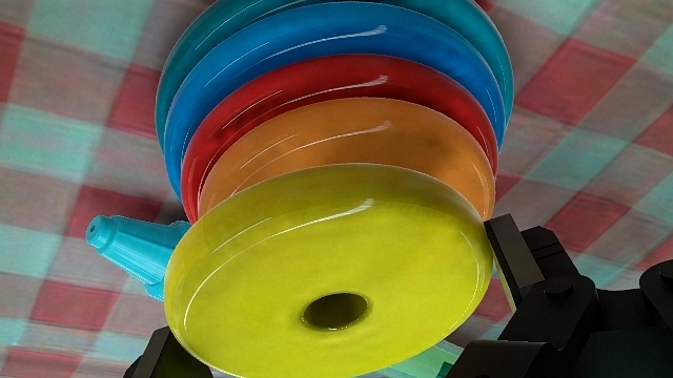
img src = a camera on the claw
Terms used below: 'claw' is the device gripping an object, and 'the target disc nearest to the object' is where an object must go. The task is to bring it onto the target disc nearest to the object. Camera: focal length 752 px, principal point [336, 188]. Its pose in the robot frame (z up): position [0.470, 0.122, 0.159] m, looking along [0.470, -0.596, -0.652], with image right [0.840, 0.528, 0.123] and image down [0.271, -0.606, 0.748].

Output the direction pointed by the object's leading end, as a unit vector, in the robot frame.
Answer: [-0.04, -0.02, -1.00]
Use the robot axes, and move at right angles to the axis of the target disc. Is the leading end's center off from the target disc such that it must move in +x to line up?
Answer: yes
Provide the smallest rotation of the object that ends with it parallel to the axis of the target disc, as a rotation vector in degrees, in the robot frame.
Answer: [1, -3, 0]
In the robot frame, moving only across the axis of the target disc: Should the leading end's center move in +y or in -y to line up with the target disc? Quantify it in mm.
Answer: -y, 17 mm
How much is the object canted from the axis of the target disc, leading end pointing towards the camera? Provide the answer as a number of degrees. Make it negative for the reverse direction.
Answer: 0.8
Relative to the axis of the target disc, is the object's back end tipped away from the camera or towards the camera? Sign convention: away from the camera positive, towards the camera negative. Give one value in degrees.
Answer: 0.8
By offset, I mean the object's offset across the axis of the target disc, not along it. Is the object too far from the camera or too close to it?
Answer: Too close to the camera, by 28 mm.
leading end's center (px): [326, 262]
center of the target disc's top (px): [351, 232]
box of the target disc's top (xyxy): [206, 130, 490, 309]
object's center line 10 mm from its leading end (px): [333, 297]
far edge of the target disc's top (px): [361, 307]
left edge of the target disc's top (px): [208, 254]
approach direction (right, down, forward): [-0.12, -0.75, 0.65]
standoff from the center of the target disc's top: 29 mm
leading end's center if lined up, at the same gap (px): [365, 317]
